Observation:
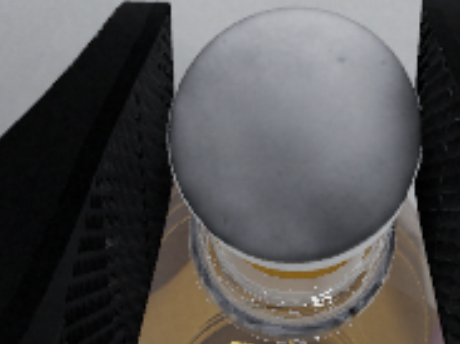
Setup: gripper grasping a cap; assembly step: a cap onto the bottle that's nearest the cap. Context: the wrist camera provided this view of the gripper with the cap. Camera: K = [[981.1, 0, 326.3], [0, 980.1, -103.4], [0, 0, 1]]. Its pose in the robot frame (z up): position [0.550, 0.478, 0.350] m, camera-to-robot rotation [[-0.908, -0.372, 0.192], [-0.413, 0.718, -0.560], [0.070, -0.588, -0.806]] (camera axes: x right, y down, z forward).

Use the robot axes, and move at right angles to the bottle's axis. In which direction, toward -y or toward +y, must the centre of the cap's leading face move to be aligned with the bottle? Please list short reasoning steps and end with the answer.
Move to the right ≈ 0.8 mm, along [-0.95, -0.31, 0.00]
Move away from the viewer ≈ -2.6 mm, along [0.31, -0.95, 0.00]
y: 0.8 × -0.31 + -2.6 × -0.95 = 2.2 mm
Final answer: +y
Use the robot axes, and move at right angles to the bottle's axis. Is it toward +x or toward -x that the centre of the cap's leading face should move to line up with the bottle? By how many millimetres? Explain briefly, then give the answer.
Move to the right ≈ 0.8 mm, along [-0.95, -0.31, 0.00]
Move away from the viewer ≈ -2.6 mm, along [0.31, -0.95, 0.00]
x: 0.8 × -0.95 + -2.6 × 0.31 = -1.6 mm
Final answer: 1.6 mm -x
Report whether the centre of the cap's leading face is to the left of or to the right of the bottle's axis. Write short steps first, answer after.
Bottom at (298, 146), bottle at (298, 191)
Gap along the axis ≈ 9.5 mm
Pushed straight on, it lands at (294, 172)
Its miss has a component of 5.6 px to the left
Scale that way ≈ 7.38 px/mm
Offset = 5.6 / 7.38 = 0.8 mm
Final answer: left
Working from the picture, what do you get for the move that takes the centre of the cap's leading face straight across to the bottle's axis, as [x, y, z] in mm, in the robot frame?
[-1.5, 2.2, 0.0]
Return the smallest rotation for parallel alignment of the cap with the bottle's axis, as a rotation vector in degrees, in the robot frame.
[12, 1, 0]
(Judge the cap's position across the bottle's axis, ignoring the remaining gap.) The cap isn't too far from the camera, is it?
Yes, it is.
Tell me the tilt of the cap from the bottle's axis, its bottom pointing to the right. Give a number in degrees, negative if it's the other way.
3
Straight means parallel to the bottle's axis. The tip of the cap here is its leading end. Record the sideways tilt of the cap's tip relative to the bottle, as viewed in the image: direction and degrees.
Right, 3°
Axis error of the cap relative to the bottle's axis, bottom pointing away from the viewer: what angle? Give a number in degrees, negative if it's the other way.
11
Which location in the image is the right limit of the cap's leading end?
(415, 160)
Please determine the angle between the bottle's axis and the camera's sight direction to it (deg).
19
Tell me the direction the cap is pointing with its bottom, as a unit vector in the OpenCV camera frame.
[0.00, 0.42, 0.91]
